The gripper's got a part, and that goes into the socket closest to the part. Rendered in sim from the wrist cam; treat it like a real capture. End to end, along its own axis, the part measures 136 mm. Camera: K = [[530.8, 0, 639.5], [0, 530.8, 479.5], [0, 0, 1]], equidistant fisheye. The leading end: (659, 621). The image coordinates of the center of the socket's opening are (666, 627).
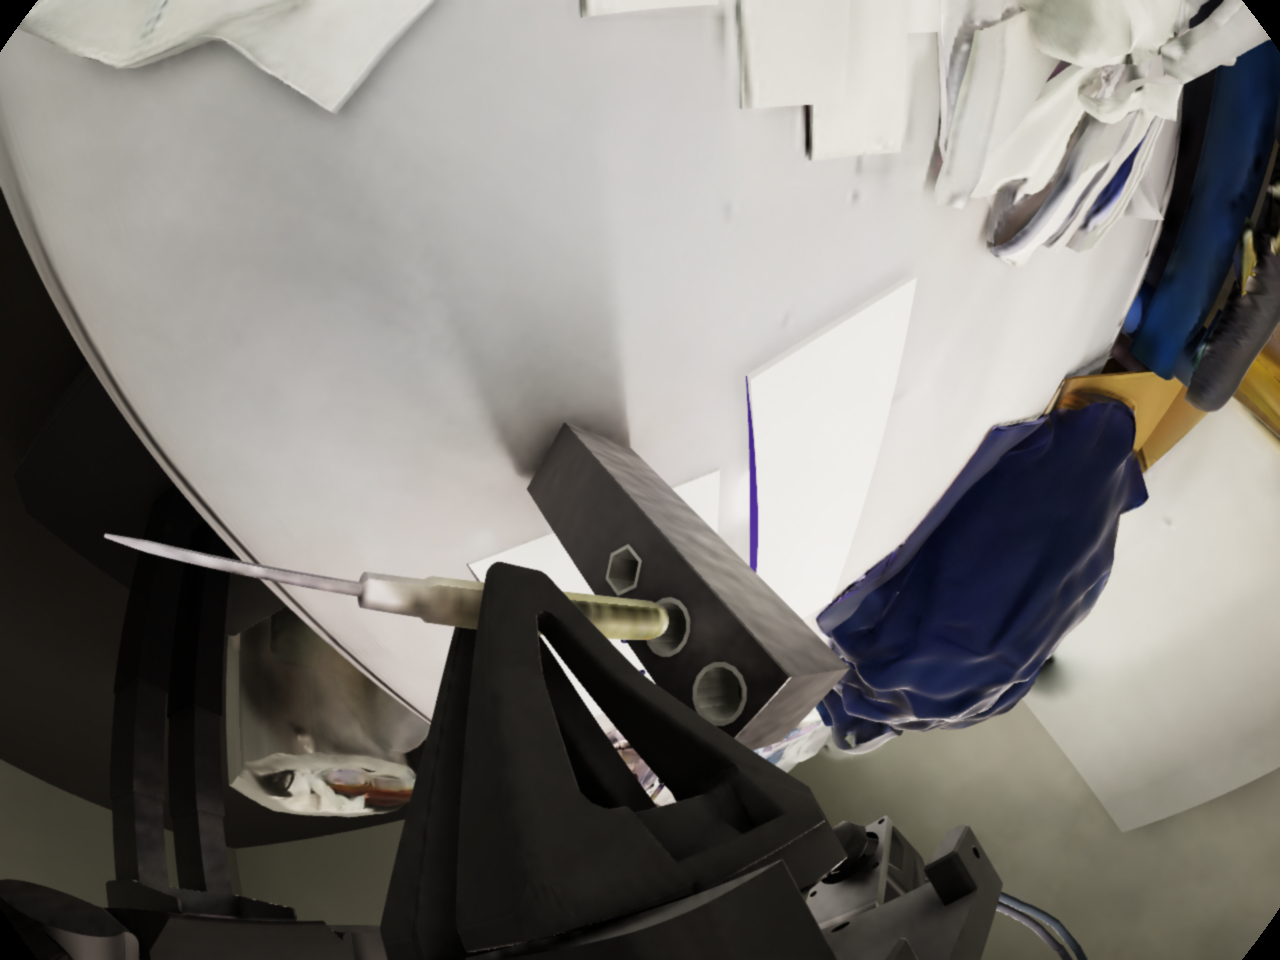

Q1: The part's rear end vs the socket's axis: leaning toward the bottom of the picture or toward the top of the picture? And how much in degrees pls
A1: 0°
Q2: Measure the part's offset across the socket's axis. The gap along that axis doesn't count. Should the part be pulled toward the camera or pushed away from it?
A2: pushed
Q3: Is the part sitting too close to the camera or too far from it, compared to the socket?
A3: Too close
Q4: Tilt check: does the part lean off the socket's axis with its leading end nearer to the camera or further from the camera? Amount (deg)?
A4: 3° further
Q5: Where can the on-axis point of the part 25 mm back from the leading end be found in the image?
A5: (597, 617)
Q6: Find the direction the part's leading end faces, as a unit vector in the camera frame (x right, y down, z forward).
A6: [0.66, 0.24, 0.71]
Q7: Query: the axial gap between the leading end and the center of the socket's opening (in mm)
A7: 5.7
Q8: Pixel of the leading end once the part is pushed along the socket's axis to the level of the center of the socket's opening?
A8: (672, 622)
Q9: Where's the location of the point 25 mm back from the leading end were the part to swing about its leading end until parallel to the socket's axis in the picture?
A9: (593, 616)
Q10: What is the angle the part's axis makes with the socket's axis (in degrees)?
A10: 3
